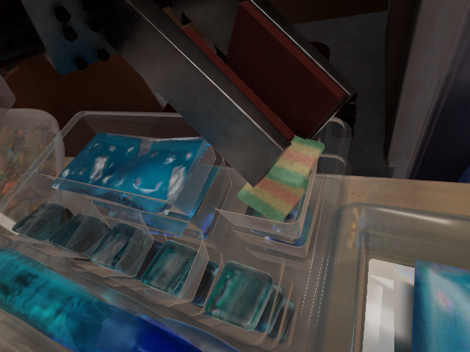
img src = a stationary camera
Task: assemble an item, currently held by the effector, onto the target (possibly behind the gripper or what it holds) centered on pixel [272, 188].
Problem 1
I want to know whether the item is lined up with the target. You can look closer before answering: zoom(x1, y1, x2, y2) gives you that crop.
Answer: zoom(200, 70, 380, 250)
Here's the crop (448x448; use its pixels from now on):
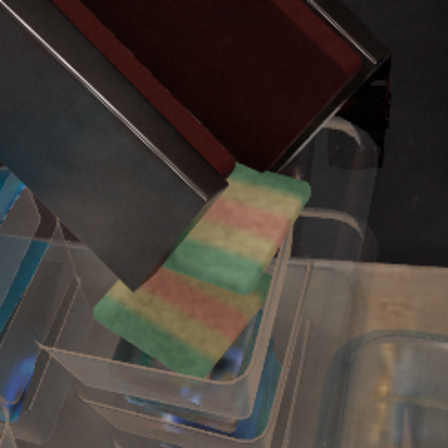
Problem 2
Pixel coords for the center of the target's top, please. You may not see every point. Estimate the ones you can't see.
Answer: [179, 294]
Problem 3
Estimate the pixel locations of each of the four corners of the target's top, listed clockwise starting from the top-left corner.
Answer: [167, 221], [278, 276], [195, 381], [87, 311]
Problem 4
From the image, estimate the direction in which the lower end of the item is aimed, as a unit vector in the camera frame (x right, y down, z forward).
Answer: [0.13, 0.68, 0.72]
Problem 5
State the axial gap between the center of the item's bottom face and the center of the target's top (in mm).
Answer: 16.1
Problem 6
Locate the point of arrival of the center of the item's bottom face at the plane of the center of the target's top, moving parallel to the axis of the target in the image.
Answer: [221, 285]
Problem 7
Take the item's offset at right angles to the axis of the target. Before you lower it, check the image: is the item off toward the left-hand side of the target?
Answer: No
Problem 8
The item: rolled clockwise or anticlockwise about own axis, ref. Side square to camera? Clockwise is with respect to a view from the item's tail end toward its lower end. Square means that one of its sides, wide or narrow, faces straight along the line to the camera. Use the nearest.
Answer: clockwise
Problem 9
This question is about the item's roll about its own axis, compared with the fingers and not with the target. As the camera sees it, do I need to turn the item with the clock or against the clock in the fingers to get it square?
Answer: with
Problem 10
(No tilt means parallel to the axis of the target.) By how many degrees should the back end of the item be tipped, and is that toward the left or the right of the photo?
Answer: 10°, toward the left.
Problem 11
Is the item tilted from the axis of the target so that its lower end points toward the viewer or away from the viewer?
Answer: toward
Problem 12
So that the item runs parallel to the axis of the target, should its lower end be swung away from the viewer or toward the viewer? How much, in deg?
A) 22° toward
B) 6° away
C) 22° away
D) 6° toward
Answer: B
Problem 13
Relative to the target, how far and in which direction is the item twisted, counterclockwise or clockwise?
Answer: It's twisted 11° counterclockwise.
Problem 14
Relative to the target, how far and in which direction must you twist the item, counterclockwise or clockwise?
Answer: Twist it 11° clockwise.
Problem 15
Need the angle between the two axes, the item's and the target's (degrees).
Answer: 12
